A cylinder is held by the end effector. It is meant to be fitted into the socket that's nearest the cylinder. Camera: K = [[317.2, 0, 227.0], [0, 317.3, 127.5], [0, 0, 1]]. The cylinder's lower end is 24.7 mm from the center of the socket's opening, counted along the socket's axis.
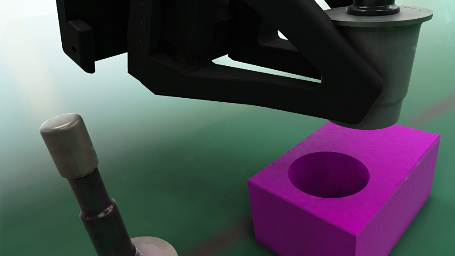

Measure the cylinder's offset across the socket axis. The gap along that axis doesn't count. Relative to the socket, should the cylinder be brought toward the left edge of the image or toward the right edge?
It should be brought toward the left edge.
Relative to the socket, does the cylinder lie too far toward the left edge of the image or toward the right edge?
It lies too far toward the right edge.
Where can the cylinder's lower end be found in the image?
(358, 113)
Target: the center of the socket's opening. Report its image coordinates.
(327, 172)
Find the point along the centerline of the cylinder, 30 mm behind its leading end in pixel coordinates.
(370, 21)
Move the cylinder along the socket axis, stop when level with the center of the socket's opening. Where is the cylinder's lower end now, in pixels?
(356, 172)
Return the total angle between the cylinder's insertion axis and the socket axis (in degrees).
4°
